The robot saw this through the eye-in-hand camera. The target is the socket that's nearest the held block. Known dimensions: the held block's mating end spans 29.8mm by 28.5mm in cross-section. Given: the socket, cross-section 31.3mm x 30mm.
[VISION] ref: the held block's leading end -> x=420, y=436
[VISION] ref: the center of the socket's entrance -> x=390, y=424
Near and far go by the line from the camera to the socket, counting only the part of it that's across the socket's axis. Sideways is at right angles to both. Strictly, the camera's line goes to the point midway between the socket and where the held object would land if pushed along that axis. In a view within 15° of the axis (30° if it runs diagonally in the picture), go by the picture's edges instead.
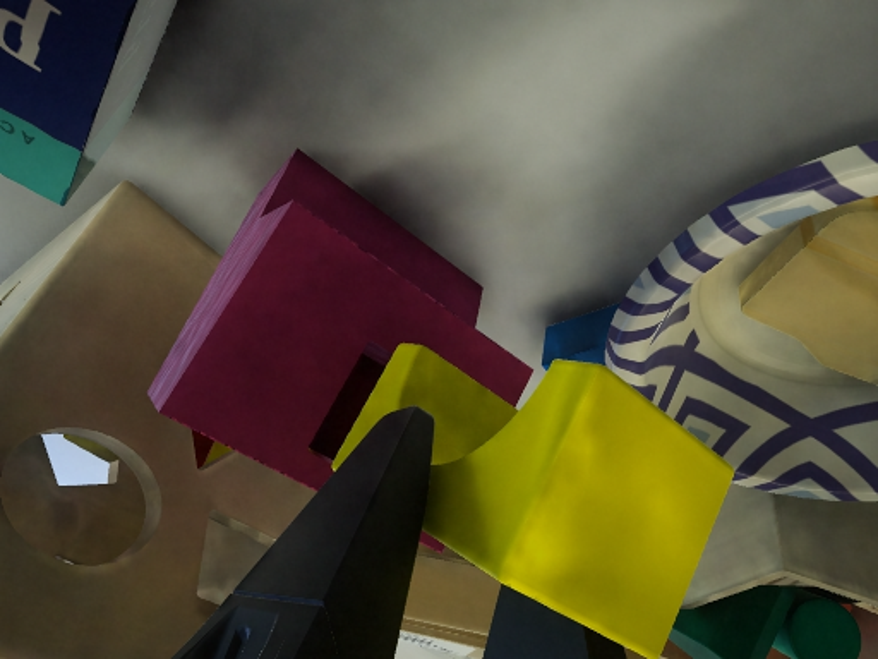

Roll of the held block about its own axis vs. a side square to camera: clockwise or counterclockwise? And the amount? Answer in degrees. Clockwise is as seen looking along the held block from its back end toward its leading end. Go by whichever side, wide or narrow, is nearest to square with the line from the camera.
Clockwise, 9°
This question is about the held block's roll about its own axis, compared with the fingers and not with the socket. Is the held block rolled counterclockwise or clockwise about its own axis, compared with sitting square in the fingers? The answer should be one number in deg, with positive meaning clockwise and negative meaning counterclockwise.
0
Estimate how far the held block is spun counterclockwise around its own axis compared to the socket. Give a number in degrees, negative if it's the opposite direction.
-1
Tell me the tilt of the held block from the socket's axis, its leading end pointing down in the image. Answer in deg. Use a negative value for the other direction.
0
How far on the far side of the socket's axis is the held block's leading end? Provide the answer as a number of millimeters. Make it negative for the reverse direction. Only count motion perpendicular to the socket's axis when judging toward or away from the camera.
-5
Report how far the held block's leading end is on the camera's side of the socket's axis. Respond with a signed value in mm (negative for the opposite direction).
5
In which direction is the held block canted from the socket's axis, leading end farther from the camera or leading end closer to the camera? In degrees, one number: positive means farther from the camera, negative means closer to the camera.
0
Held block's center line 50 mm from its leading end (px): x=582, y=498
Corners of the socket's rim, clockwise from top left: x=369, y=339, x=464, y=400, x=409, y=505, x=305, y=450
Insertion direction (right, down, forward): [-0.46, -0.03, 0.89]
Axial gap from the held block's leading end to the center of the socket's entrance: 27 mm
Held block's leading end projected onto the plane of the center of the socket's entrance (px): x=372, y=417
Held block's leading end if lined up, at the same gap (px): x=441, y=444
